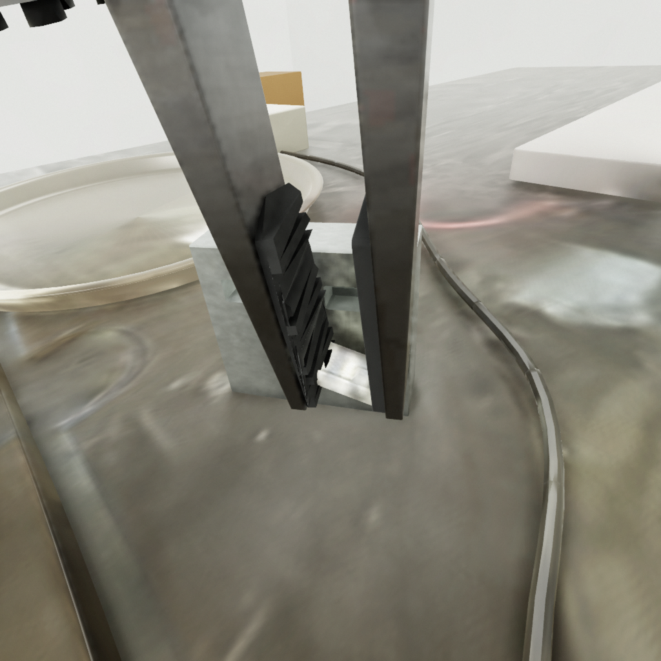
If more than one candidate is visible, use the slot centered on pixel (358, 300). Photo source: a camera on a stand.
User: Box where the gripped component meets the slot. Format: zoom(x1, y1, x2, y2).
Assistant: zoom(270, 250, 430, 410)
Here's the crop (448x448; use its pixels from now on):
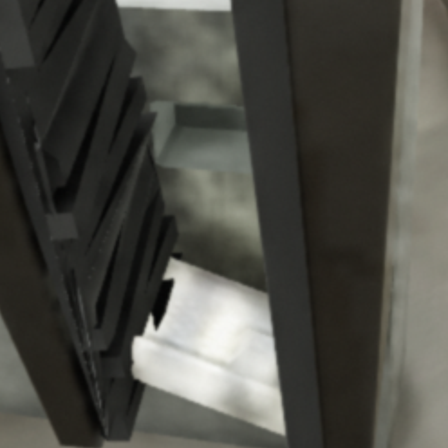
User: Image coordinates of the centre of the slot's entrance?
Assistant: [246, 140]
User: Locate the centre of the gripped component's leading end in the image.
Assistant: [238, 297]
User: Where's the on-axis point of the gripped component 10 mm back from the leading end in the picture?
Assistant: [217, 369]
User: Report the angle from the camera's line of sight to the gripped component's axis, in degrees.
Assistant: 41 deg
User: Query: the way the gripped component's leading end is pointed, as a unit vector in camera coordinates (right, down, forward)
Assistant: [0.23, -0.58, 0.78]
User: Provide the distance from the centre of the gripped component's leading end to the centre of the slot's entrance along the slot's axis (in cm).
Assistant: 0.9 cm
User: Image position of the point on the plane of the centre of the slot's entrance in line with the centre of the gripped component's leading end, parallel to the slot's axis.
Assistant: [258, 240]
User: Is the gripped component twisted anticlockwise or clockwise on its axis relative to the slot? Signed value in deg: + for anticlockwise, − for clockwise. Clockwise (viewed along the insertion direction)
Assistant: -21
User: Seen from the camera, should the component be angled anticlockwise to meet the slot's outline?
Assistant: Yes
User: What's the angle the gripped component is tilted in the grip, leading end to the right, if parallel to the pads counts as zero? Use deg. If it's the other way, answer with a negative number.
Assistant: 0
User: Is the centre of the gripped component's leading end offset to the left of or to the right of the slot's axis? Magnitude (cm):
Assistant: right, 0.4 cm
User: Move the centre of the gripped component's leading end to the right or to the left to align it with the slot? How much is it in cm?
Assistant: left, 0.4 cm
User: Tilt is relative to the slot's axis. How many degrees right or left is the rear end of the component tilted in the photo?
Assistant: 2° right.
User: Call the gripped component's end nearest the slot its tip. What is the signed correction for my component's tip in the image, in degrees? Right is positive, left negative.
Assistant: 2°
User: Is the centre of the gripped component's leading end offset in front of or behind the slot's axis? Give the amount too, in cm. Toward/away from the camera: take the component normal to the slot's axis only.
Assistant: behind, 1.1 cm
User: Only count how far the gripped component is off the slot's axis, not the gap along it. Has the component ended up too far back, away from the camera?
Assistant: Yes
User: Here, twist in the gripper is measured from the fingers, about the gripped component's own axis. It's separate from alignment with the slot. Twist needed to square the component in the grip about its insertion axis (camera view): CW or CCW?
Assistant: CCW
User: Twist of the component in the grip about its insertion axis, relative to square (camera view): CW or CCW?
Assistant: CW
